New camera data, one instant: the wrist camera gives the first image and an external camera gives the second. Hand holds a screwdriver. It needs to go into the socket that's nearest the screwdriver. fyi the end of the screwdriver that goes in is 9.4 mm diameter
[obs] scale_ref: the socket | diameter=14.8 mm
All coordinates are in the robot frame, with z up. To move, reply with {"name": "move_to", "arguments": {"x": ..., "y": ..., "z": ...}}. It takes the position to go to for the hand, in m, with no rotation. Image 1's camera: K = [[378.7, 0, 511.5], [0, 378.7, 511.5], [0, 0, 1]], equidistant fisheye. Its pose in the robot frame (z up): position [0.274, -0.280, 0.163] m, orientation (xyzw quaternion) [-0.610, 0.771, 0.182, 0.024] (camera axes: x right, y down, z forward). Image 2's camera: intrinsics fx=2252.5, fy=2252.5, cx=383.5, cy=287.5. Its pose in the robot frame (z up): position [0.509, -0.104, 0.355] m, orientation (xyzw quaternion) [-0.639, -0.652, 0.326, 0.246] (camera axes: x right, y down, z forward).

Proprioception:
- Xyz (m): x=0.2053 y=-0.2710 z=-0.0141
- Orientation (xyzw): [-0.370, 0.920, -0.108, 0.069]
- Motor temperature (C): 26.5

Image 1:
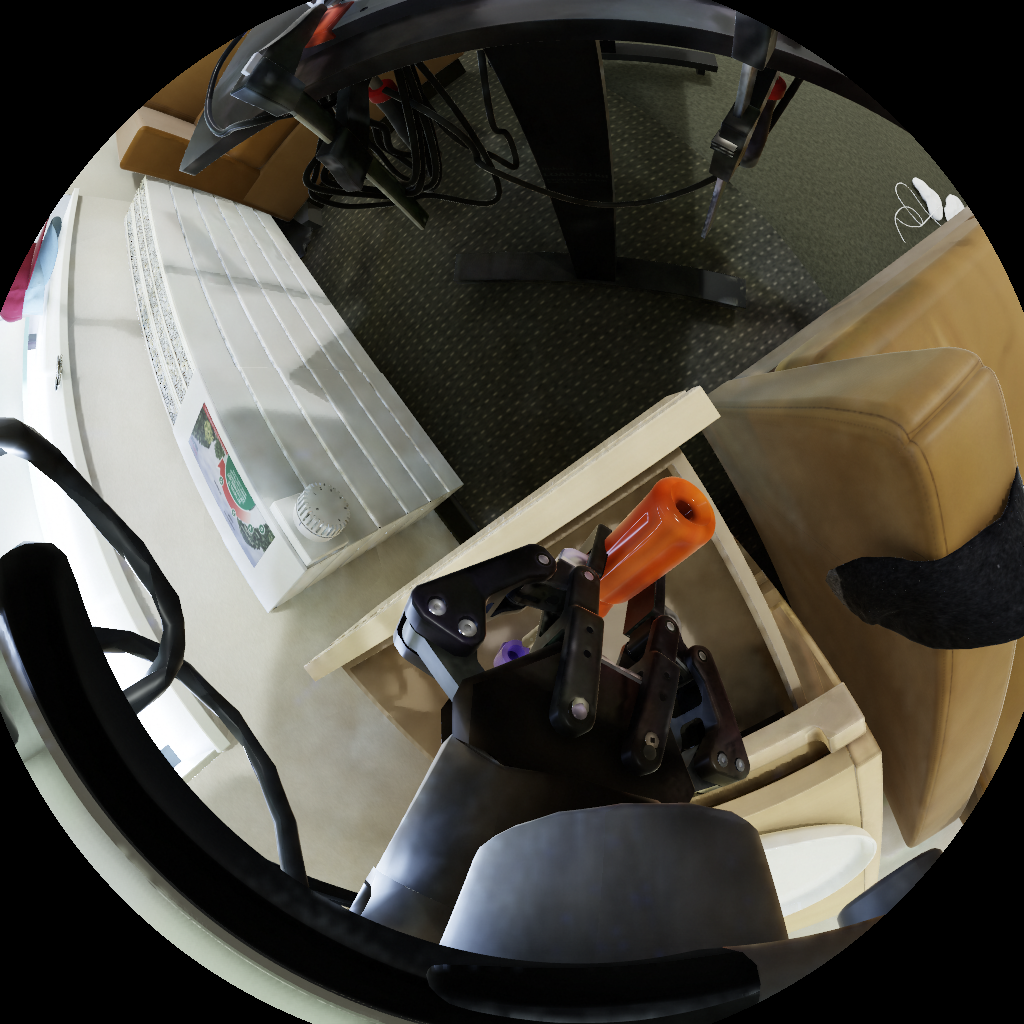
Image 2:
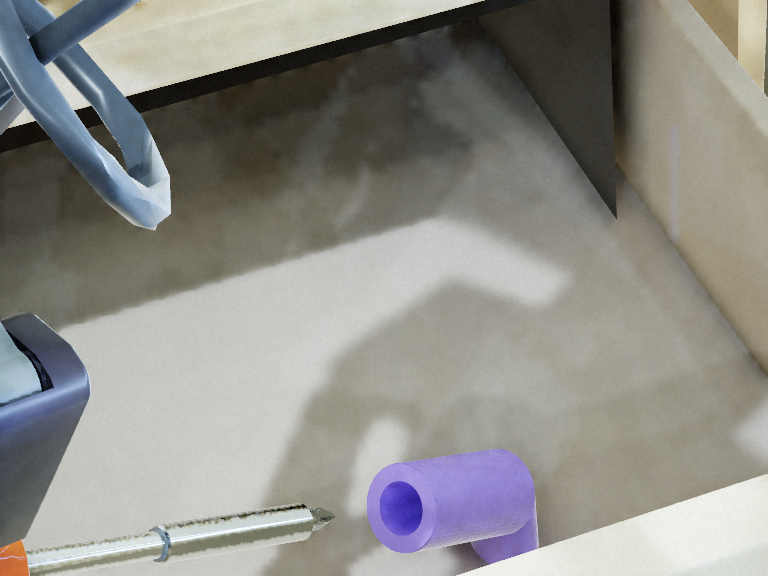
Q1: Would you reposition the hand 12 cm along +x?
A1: {"name": "move_to", "arguments": {"x": 0.3253, "y": -0.2710, "z": -0.0141}}
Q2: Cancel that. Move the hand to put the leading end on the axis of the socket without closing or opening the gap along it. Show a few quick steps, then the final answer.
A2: Now at x=0.2053 y=-0.2710 z=-0.0141
Move by x=0.0002 y=-0.0012 z=-0.0014
x: 0.2053 + 0.0002 = 0.2055
y: -0.2710 - 0.0012 = -0.2722
z: -0.0141 - 0.0014 = -0.0155
So: {"name": "move_to", "arguments": {"x": 0.2055, "y": -0.2722, "z": -0.0155}}
